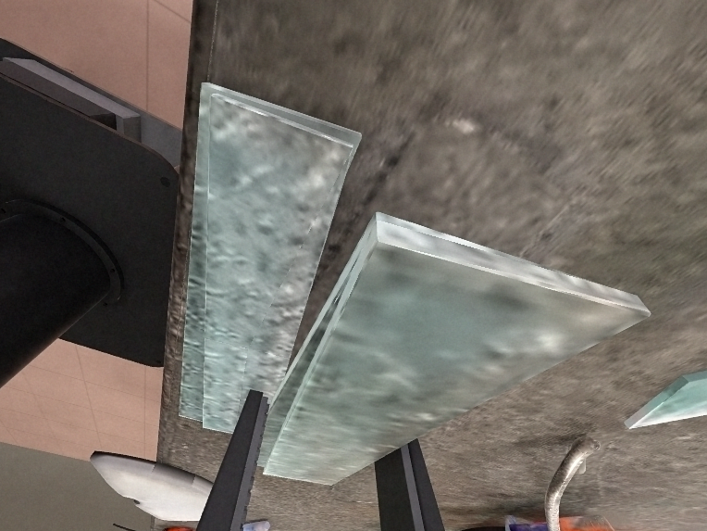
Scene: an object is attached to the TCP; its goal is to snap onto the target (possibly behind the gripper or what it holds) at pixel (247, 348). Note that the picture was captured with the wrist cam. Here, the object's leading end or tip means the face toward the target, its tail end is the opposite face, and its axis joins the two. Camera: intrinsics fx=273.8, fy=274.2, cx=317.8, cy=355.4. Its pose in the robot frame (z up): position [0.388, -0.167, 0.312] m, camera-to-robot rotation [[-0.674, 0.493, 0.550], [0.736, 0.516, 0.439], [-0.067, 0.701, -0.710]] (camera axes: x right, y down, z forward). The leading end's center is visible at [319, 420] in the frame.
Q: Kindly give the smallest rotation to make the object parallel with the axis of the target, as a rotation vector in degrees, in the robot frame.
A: [6, -10, 0]
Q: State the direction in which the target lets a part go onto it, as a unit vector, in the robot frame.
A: [0.00, 0.00, -1.00]
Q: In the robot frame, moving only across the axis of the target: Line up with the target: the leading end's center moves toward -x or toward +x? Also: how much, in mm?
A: +x, 16.6 mm
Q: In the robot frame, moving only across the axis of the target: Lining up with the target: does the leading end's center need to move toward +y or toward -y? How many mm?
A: -y, 29.2 mm
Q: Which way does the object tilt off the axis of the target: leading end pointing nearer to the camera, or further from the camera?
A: Nearer
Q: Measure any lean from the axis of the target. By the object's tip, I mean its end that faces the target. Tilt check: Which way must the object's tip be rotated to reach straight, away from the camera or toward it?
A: The tip must be rotated 11° away from the camera.
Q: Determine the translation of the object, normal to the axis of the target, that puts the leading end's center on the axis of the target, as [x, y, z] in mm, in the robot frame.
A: [16.6, -29.2, 0.0]
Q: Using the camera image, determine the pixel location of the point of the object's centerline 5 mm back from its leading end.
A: [318, 434]
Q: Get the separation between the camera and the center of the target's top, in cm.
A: 12.1 cm
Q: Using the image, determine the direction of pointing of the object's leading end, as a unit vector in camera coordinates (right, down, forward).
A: [0.10, -0.82, 0.56]
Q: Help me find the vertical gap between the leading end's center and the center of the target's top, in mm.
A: 28.3 mm
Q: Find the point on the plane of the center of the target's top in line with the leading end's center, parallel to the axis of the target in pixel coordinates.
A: [323, 364]
